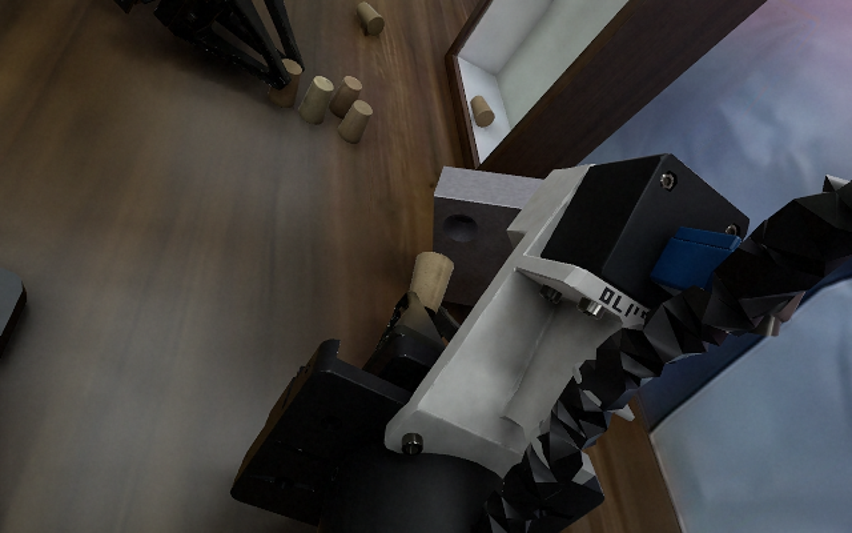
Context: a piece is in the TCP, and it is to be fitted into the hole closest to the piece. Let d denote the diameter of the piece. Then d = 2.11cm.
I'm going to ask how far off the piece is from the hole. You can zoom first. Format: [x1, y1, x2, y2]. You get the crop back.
[340, 160, 530, 350]
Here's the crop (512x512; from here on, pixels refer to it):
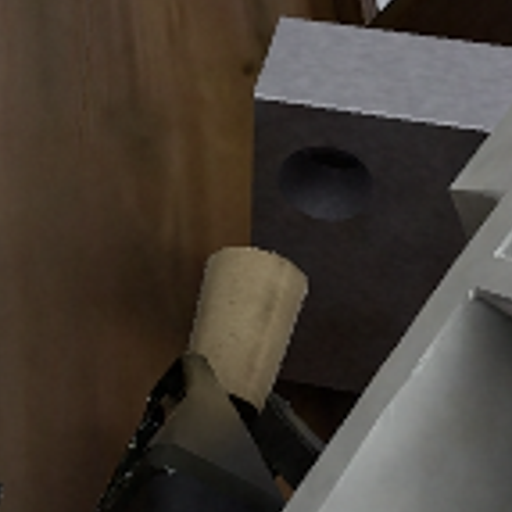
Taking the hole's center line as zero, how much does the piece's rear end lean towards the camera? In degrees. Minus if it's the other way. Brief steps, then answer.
If it were straight, the piece would be seen about 48° from end-on
It's seen about 60° from end-on
Its rear end leans 60 - 48 = 12° away from the camera, so its leading end points towards the camera
=> -12
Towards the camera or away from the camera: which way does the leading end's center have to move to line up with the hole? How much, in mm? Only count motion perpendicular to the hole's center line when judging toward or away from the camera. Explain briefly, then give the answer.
Leading end at [257, 275], hole at [325, 184]
Gap along the axis ≈ 33.7 mm
Pushed straight in, it lands at [288, 167]
Its miss has a component of 7.2 px towards the camera
Scale that way ≈ 3.29 px/mm
Offset = 7.2 / 3.29 = 2.2 mm
=> 2.2 mm away
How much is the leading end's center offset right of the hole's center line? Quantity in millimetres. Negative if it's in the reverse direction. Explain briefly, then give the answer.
Leading end at [257, 275], hole at [325, 184]
Gap along the axis ≈ 33.7 mm
Pushed straight in, it lands at [288, 167]
Its miss has a component of 40.0 px left
Scale that way ≈ 4.46 px/mm
Offset = 40.0 / 4.46 = 9.0 mm
=> -9.0
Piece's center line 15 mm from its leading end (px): [239, 338]
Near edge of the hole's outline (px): [336, 148]
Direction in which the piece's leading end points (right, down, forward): [0.25, -0.84, 0.48]
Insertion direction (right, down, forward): [0.22, -0.73, 0.65]
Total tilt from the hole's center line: 12°
